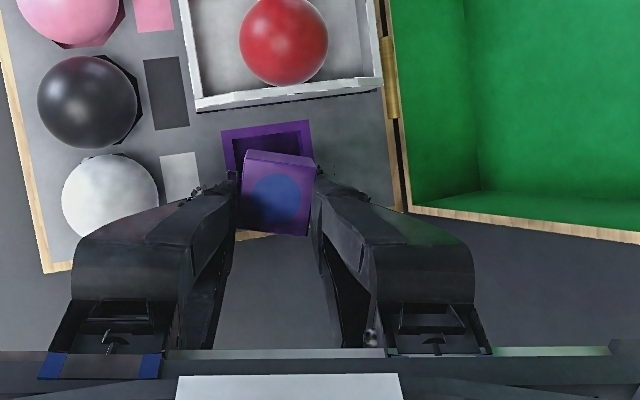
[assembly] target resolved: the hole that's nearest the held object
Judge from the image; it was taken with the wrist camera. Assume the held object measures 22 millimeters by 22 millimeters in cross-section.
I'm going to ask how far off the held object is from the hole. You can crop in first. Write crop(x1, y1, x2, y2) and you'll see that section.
crop(160, 90, 370, 300)
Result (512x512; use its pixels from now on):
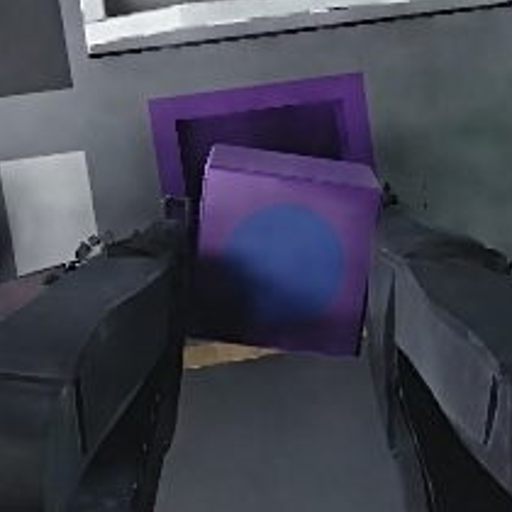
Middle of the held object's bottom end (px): (282, 231)
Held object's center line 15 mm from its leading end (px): (283, 253)
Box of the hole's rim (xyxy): [174, 99, 365, 288]
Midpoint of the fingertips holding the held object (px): (285, 221)
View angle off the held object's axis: 11°
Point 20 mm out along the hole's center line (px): (289, 200)

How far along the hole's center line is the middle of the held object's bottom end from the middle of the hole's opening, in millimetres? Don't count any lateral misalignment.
Hard to tell from nearly end-on: probably 7 to 28 mm. A look from the side would help.
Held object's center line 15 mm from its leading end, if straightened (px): (297, 240)
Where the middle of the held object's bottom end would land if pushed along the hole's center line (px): (270, 225)

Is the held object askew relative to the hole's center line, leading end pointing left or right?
Right

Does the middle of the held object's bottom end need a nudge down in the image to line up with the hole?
No

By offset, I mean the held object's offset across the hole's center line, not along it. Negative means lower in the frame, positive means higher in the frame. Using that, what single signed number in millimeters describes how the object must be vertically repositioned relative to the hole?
+4.7 mm

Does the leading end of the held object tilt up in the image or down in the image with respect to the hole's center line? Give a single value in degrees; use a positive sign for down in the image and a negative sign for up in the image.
-6

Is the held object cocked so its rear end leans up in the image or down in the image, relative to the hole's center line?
Down

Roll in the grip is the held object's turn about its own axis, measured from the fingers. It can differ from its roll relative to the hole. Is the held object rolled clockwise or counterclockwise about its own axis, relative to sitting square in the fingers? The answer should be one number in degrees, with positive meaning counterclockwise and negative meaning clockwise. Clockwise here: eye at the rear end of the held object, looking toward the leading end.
-7

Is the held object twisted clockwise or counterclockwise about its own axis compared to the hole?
Clockwise
